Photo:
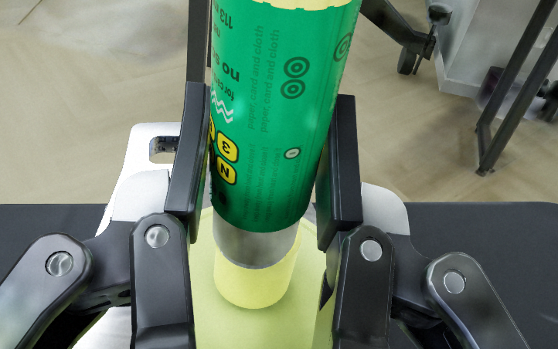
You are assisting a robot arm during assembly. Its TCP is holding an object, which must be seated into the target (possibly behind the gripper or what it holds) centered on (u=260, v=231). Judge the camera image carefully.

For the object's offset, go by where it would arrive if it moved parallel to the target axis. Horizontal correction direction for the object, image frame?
right
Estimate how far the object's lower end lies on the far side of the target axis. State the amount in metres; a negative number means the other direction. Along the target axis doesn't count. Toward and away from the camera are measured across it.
-0.0136
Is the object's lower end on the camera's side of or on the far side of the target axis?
Camera's side
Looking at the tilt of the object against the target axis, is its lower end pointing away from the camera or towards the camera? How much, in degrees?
Away, 6°
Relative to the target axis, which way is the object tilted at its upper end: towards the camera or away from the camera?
Towards
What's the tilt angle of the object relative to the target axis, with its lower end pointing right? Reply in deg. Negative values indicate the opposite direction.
1
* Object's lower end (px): [253, 237]
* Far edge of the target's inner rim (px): [265, 203]
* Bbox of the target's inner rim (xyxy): [222, 203, 297, 261]
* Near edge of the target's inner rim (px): [254, 261]
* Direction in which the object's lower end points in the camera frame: [-0.12, 0.65, 0.75]
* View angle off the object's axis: 34°
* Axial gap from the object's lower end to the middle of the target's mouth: 0.0123 m
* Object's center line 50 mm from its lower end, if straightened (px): [274, 117]
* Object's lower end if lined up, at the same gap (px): [264, 208]
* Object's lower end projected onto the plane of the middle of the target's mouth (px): [249, 259]
